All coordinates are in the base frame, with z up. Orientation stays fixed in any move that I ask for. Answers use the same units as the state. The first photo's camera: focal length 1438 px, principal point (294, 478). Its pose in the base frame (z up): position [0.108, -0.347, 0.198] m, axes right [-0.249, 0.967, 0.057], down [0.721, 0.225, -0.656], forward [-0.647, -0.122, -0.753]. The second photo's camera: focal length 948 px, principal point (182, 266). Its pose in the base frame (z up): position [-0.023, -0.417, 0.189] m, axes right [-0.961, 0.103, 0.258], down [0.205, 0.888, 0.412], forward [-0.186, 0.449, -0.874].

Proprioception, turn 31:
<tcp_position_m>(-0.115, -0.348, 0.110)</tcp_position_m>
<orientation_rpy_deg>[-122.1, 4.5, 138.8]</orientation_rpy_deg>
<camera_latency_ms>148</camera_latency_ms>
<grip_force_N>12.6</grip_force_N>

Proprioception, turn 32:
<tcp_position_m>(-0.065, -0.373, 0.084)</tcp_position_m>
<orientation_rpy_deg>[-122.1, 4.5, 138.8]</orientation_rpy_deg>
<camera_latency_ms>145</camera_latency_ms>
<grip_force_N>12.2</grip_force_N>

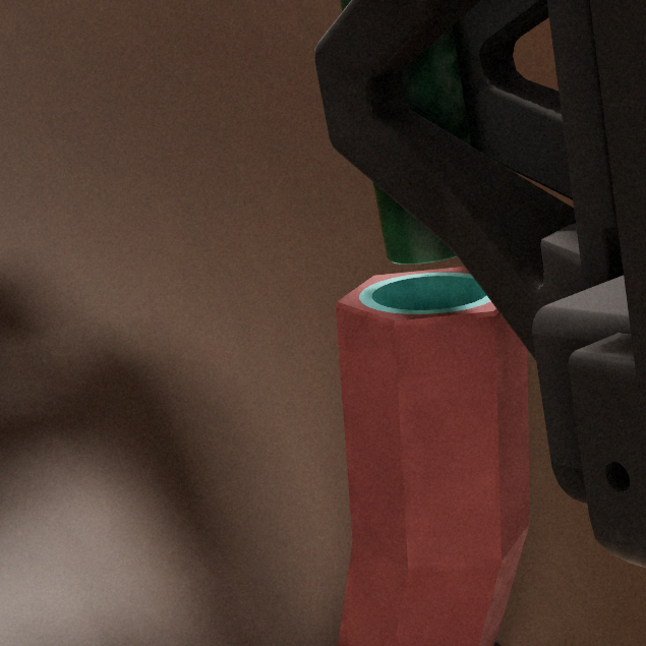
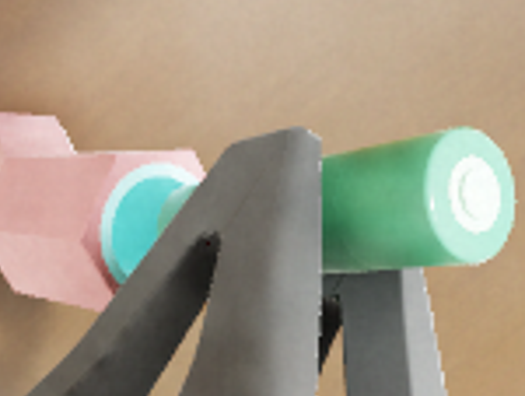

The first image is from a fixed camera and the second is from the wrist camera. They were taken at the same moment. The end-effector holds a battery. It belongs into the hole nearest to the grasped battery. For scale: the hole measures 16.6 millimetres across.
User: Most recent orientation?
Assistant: [-122.1, 4.5, 138.8]
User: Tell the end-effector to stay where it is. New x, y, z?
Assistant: (-0.065, -0.373, 0.084)
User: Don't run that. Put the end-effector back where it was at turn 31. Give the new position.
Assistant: (-0.115, -0.348, 0.110)
